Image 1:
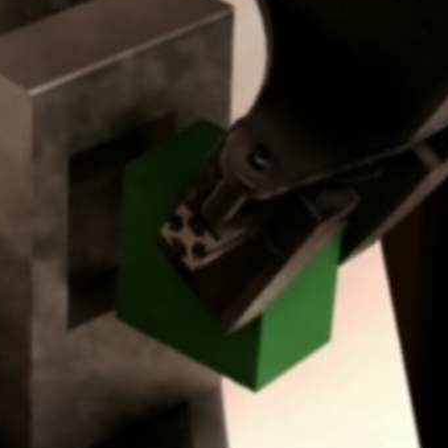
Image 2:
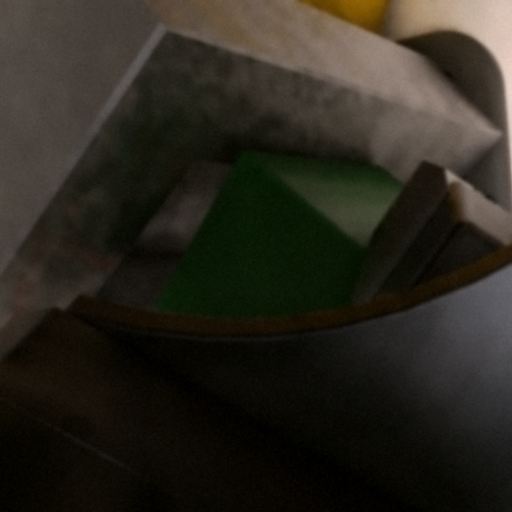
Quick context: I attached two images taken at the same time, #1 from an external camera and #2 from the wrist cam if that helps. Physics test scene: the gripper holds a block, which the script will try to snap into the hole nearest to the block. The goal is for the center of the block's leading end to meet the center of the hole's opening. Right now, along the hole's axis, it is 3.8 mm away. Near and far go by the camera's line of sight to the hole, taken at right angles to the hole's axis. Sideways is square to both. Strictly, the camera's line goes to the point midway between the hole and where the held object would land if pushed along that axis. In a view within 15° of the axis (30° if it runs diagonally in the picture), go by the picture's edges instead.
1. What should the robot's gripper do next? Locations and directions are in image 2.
Tilt the block's tail end 9° to the left, pivoting on its leading end. Move the block 6.3 mm to the left and 3.0 mm away from the viewer. Then slide it straight in.
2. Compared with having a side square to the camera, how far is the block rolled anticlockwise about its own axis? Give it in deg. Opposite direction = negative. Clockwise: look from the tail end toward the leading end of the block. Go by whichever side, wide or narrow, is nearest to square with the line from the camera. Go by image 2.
21
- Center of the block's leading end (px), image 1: [158, 218]
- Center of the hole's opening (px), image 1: [121, 221]
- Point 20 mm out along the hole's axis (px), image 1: [185, 260]
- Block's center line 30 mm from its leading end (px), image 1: [271, 275]
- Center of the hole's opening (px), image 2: [234, 244]
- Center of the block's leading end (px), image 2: [276, 229]
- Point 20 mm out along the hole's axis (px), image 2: [311, 341]
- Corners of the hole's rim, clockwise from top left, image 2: [196, 159], [363, 184], [262, 303], [79, 316]
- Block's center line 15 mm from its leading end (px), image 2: [348, 291]
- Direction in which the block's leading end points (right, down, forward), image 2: [-0.73, -0.62, 0.30]
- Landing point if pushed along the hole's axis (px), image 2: [261, 211]
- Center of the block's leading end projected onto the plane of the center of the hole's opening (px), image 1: [146, 211]
